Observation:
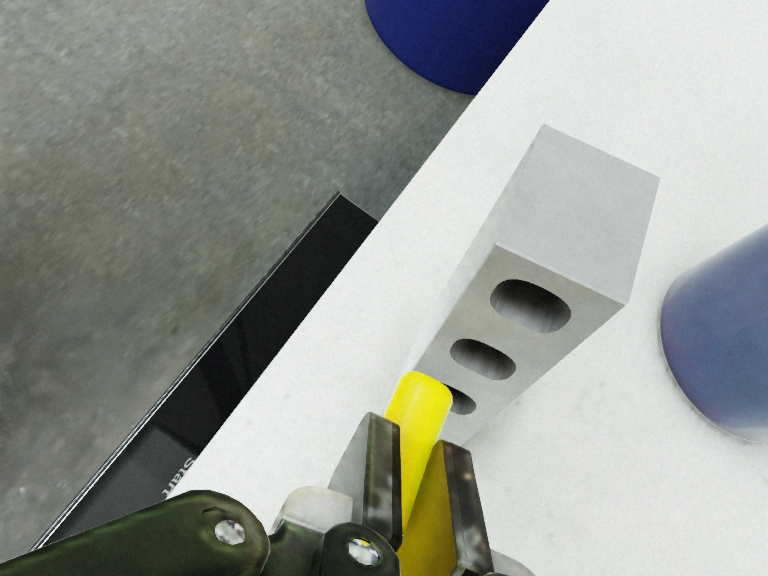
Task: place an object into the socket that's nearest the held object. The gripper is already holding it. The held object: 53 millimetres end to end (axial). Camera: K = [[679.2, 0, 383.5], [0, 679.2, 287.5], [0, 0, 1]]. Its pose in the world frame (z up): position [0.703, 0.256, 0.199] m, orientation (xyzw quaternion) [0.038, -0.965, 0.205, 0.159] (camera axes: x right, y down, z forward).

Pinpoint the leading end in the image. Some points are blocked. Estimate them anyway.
(430, 380)
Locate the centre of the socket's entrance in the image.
(481, 360)
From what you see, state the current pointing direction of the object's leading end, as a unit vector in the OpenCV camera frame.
[0.39, -0.86, 0.33]
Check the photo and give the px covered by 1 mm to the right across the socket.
4.6
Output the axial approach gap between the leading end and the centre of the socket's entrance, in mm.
8.1
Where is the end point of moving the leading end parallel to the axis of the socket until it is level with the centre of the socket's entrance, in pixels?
(442, 349)
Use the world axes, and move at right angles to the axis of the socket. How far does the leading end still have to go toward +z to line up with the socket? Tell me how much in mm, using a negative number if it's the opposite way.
4.6
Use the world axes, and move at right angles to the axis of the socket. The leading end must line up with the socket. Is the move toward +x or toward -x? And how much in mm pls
7.2 mm -x
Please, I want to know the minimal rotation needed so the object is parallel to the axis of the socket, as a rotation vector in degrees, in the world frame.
[9, -4, -2]
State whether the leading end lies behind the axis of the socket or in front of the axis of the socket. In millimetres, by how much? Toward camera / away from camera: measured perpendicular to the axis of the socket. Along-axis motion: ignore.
2.2 mm behind
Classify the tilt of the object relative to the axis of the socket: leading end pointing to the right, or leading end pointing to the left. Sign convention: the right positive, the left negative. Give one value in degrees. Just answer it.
0
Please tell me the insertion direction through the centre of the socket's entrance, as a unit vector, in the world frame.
[-0.39, -0.92, 0.00]
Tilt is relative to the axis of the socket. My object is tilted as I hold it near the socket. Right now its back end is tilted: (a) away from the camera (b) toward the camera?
a
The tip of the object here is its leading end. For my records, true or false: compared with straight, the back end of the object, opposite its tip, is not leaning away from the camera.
False
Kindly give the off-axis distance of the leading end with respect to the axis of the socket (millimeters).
9.1
